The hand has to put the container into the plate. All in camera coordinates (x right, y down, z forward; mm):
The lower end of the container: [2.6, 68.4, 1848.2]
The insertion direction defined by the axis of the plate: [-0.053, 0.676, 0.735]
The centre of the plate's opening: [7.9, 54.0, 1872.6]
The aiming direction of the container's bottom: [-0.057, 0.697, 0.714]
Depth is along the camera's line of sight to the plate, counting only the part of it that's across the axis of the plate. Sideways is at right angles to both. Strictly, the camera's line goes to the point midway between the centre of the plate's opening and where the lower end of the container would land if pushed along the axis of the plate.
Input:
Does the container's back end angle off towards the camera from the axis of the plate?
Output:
No
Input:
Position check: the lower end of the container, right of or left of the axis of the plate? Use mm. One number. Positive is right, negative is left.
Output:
-4.0
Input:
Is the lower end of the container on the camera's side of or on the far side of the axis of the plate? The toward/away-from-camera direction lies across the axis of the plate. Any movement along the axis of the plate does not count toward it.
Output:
Camera's side
